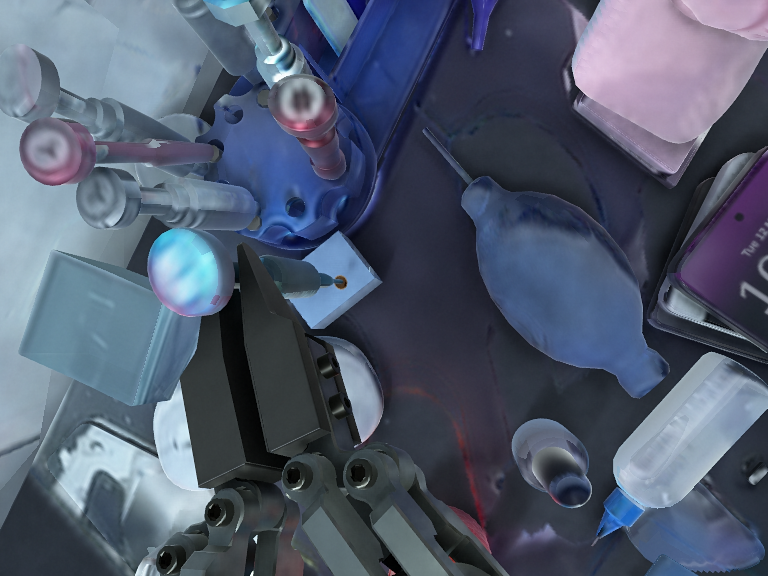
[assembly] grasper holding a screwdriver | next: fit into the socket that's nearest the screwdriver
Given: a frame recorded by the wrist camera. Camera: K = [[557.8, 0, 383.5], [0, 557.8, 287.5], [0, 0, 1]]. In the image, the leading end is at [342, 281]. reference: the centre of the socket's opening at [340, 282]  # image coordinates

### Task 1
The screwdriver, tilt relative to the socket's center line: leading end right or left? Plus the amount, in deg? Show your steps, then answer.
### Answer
Leading end at [342, 281]
50 mm back along its center line: [300, 279]
If it were straight, that would be at [312, 270]
The difference has a component of 12.7 px left
At about 2.84 px/mm, that's 12.7 / 2.84 = 4.5 mm
Its rear end leans asin(4.5 / 50) = 5° that way, so its leading end points right
Answer: 5 degrees right
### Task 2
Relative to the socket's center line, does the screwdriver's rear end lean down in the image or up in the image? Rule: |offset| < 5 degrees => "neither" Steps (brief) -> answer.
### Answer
Leading end at [342, 281]
50 mm back along its center line: [300, 279]
If it were straight, that would be at [312, 270]
The difference has a component of 8.2 px down in the image
At about 2.9 px/mm, that's 8.2 / 2.9 = 2.8 mm
Its rear end leans asin(2.8 / 50) = 3° that way, so its leading end points up in the image
Answer: neither
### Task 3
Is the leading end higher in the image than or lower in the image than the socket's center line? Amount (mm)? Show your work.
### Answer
Leading end at [342, 281], socket at [340, 282]
Gap along the axis ≈ 5.4 mm
Pushed straight in, it lands at [345, 282]
Its miss has a component of 0.3 px down in the image
Scale that way ≈ 2.26 px/mm
Offset = 0.3 / 2.26 = 0.1 mm
Answer: 0.1 mm lower
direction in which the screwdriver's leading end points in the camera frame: [0.22, 0.01, 0.98]
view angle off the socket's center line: 13 degrees
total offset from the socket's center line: 2.1 mm
